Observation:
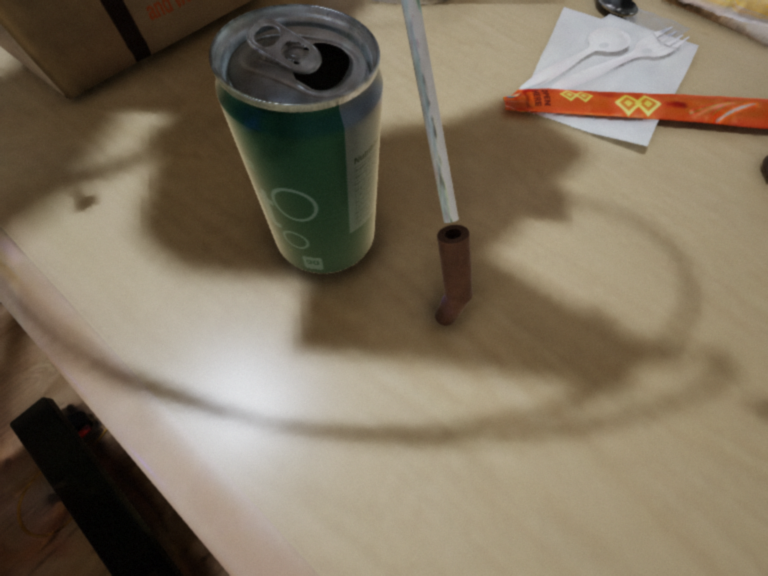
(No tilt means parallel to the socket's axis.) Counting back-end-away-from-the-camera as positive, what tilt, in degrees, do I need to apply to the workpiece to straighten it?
-19 degrees
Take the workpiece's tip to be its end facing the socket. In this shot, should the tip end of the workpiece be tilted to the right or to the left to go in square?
It should be tilted to the left.
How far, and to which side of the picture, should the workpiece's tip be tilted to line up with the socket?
5° to the left
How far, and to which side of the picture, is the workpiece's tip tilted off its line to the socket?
5° to the right
